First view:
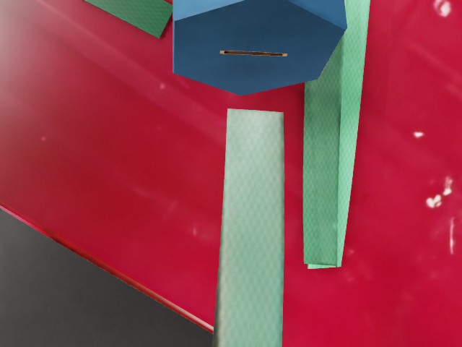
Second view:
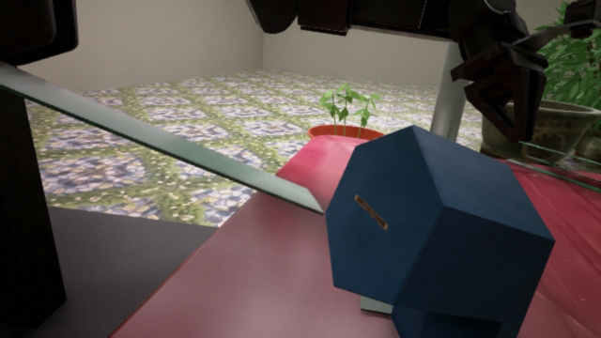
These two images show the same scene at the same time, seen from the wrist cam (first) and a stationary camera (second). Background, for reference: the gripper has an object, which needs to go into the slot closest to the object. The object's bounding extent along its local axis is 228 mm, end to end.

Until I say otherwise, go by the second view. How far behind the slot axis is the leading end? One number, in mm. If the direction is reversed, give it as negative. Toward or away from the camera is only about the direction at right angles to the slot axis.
0.4

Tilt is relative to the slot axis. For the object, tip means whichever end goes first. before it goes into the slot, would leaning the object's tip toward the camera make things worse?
yes

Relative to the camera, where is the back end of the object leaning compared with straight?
Away from the camera
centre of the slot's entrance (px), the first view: (253, 53)
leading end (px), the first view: (255, 109)
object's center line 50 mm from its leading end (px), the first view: (244, 287)
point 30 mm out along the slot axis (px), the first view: (257, 149)
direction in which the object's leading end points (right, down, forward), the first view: [0.08, -0.91, 0.41]
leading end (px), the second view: (316, 201)
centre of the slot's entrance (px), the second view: (369, 210)
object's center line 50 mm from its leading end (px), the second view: (128, 123)
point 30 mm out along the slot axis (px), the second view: (275, 183)
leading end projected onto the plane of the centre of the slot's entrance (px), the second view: (367, 215)
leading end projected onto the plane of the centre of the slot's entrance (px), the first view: (253, 56)
